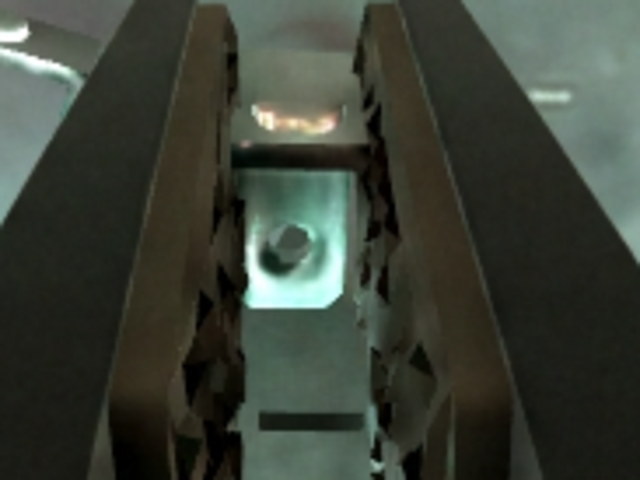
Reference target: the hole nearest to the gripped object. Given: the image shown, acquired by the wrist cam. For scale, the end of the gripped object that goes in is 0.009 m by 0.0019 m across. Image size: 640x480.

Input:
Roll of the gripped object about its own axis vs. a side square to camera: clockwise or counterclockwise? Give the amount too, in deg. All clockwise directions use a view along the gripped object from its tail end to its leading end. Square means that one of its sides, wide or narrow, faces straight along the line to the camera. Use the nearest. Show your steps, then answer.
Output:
Across its leading end, its midline runs from (232, 300) to (340, 301)
Square to the camera, that would run from (232, 298) to (341, 302)
So it's rolled about 2° counterclockwise
=> counterclockwise, 2 deg
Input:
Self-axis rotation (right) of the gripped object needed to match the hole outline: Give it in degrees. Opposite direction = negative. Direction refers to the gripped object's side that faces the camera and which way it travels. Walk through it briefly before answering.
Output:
Across its leading end, its midline runs from (232, 300) to (340, 301)
Matched to the hole, that would run from (232, 299) to (340, 301)
So it's rolled about 1° right
=> -1
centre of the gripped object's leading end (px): (286, 300)
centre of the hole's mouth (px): (311, 421)
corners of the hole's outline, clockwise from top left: (258, 411), (363, 412), (365, 431), (258, 430)
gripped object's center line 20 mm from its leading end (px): (294, 81)
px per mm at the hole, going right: 11.0
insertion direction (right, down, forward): [-0.04, 0.87, 0.49]
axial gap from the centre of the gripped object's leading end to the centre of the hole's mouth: 14.0 mm
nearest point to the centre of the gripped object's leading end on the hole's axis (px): (319, 299)
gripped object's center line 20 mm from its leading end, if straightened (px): (295, 83)
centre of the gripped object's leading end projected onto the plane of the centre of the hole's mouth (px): (282, 423)
